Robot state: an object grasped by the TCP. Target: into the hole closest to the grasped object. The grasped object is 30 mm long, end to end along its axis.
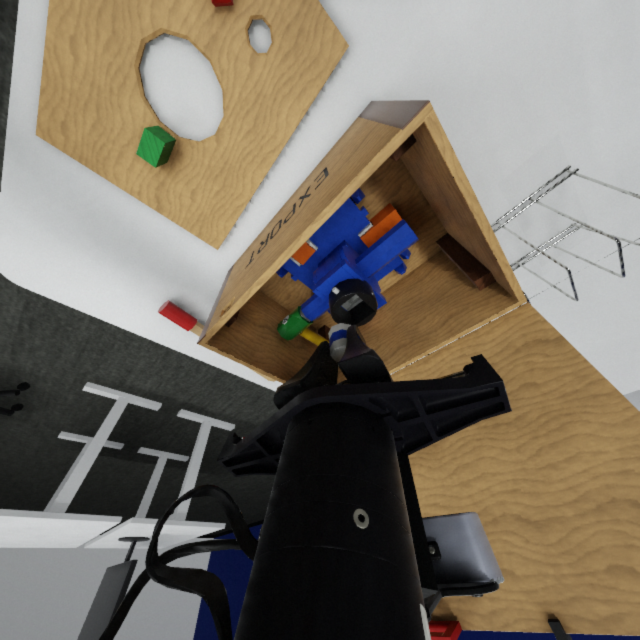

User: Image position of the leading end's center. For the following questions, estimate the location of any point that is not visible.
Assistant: [341, 330]
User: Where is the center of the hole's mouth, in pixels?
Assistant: [354, 311]
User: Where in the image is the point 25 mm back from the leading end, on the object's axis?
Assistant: [344, 351]
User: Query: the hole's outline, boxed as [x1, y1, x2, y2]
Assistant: [333, 294, 375, 326]
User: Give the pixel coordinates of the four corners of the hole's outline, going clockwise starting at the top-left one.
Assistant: [333, 311], [356, 294], [375, 311], [353, 326]
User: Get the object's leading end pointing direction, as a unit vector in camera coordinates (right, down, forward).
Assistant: [-0.03, -0.68, 0.74]
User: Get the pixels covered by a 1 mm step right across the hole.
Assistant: 1.0
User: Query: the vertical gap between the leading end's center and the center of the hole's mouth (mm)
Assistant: 18 mm
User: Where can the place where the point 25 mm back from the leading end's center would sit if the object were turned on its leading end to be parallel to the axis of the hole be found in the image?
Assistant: [344, 351]
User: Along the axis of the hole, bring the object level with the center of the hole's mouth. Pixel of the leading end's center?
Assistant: [338, 317]
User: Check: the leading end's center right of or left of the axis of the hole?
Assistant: left
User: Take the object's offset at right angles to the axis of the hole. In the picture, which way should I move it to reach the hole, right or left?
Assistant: right
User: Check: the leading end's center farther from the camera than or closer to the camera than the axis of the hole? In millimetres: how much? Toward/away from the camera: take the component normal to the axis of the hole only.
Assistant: farther, 4 mm
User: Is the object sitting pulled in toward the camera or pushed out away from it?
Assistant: Pushed out away from the camera, 4 mm.
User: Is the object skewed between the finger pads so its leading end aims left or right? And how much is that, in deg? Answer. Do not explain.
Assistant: 0°
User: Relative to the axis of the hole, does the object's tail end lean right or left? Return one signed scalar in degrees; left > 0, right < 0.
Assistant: +1
